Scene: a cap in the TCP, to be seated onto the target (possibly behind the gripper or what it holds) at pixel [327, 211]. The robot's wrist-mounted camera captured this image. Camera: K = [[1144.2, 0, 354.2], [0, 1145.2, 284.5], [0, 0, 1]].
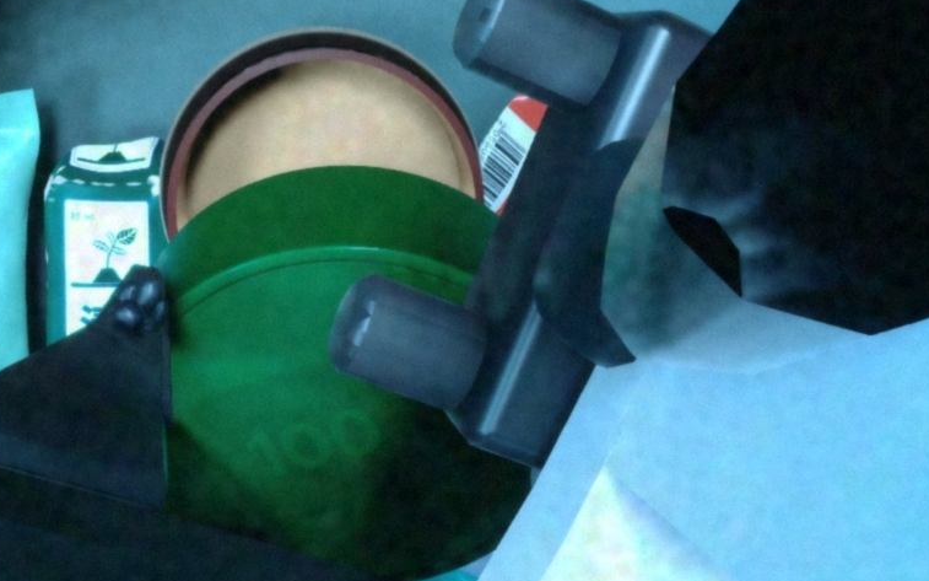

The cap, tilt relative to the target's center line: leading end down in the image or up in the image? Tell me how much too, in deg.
22 degrees up
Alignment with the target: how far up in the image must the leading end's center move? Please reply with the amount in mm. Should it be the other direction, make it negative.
16.7
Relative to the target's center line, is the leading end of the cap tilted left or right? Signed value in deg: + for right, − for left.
4
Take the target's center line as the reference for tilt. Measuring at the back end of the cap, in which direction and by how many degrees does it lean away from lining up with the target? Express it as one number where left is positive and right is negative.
+4°
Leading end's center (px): (349, 350)
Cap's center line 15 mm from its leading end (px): (347, 413)
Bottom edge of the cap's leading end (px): (351, 500)
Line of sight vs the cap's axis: 38 degrees
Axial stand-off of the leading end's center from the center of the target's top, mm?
Can't tell exactly when looking along the axis: roughly 16 to 38 mm. A look from the side would settle it.
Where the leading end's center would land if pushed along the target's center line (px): (338, 299)
